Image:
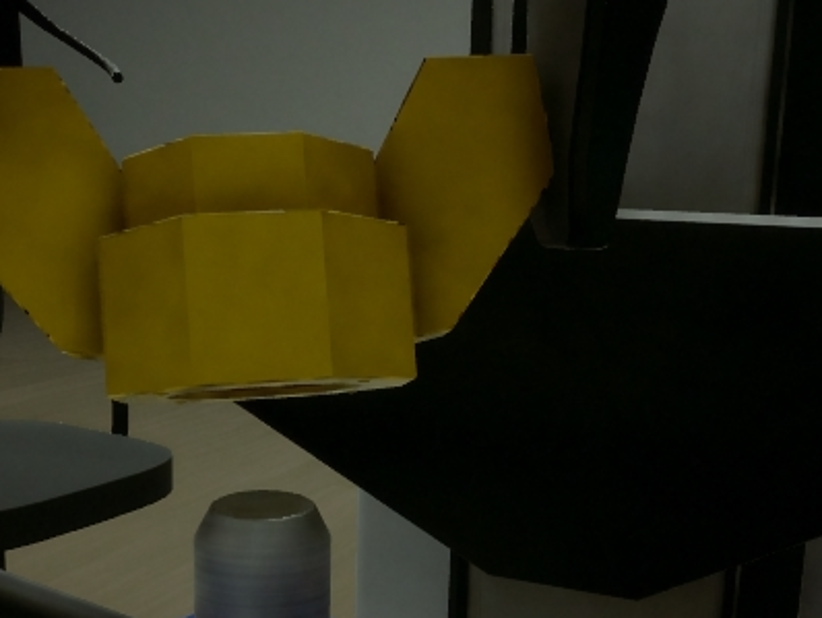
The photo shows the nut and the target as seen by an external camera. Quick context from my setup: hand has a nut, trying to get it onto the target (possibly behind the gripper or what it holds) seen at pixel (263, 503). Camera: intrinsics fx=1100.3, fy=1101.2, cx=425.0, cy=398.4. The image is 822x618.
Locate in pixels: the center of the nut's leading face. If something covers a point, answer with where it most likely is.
(265, 394)
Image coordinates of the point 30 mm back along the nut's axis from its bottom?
(248, 140)
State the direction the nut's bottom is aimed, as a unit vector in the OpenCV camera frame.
[0.07, 1.00, -0.04]
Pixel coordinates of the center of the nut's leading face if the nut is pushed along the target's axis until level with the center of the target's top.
(265, 496)
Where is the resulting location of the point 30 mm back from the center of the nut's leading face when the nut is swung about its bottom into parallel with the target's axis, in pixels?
(266, 130)
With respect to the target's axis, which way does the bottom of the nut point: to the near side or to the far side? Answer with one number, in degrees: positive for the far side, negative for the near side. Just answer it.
-14.2
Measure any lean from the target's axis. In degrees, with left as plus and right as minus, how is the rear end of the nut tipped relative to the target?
+4.0°
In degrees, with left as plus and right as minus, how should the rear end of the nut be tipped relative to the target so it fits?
-4.0°
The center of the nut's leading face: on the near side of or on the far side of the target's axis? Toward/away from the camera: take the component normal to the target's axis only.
far side
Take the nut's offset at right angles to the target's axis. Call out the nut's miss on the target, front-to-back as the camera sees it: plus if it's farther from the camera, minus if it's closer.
+2.9 mm
